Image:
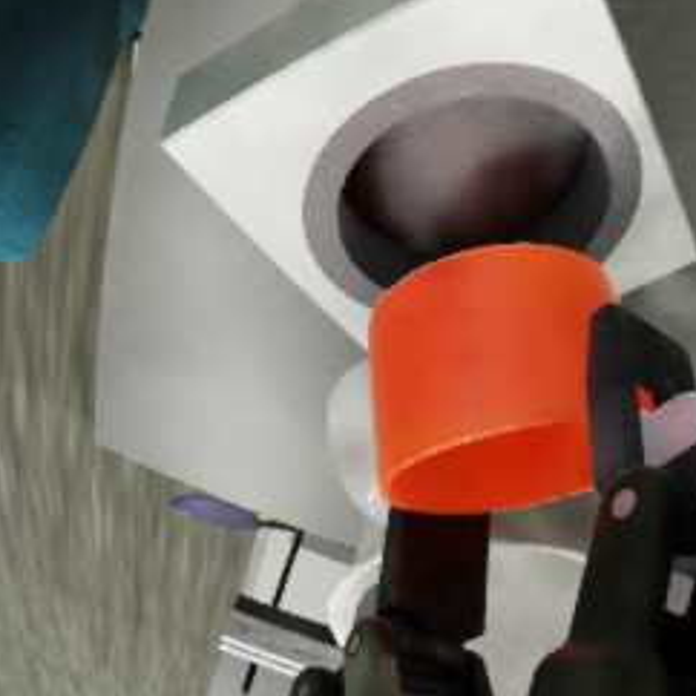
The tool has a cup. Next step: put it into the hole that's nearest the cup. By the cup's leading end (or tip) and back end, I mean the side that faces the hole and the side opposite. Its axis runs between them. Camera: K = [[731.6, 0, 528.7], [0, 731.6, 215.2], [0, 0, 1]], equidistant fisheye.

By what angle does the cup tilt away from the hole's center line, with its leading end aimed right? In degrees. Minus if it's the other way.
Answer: 2

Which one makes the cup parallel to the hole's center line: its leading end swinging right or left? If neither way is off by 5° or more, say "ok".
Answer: ok

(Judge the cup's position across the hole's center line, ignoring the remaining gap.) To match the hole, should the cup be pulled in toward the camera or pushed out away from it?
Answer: Pulled in

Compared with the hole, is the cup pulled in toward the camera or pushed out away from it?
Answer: Pushed out

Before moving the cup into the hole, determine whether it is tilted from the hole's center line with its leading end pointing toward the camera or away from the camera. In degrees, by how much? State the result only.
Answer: 10° toward

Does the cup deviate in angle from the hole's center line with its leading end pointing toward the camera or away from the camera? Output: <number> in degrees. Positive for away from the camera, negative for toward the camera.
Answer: -10

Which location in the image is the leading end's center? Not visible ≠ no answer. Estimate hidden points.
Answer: (490, 309)

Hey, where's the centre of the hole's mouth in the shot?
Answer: (477, 213)

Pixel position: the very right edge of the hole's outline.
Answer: (611, 180)

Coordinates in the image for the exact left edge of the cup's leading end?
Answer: (373, 334)

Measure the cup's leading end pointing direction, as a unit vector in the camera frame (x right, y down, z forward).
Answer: [-0.20, -0.79, 0.58]

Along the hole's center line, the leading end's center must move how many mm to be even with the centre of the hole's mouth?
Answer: 12.7 mm

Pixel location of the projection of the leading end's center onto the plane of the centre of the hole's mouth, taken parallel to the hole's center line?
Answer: (479, 265)

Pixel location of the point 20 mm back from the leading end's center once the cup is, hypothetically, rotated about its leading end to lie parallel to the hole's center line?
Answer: (510, 389)
